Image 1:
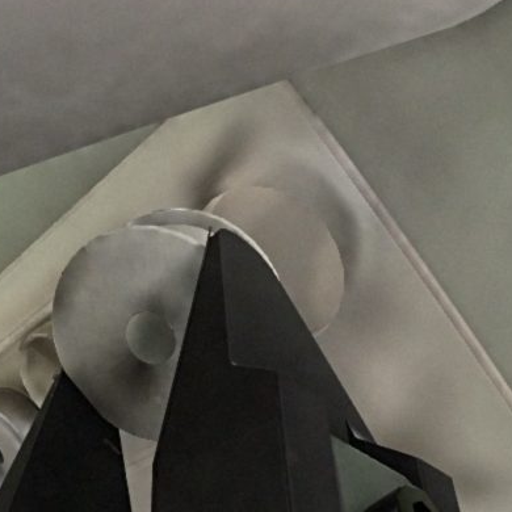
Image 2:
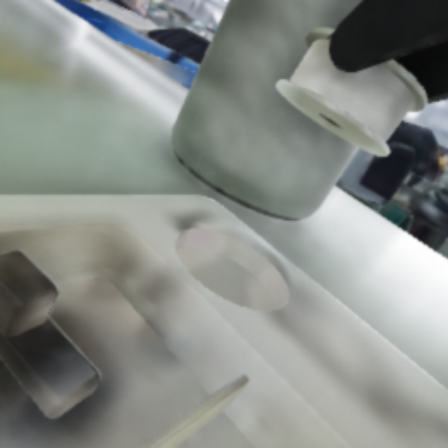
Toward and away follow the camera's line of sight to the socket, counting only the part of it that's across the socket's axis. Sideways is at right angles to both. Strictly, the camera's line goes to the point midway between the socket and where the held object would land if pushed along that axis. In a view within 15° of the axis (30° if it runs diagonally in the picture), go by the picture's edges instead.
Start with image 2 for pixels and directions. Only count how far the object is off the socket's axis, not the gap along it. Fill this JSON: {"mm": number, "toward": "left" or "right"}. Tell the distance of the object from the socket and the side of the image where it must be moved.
{"mm": 1.4, "toward": "left"}
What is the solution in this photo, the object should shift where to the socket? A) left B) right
A
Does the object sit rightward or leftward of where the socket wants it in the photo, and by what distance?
Rightward, 1.4 mm
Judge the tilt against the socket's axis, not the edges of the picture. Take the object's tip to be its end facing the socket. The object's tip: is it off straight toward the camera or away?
Toward, by 9.5°.
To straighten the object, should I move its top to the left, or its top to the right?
Top to the left
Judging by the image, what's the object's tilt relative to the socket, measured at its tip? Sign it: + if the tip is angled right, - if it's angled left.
-3.4°
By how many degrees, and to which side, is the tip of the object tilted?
3.4° to the left
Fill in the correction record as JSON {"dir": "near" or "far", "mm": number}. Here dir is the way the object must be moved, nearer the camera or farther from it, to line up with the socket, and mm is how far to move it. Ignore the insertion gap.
{"dir": "near", "mm": 9.8}
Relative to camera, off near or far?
Far
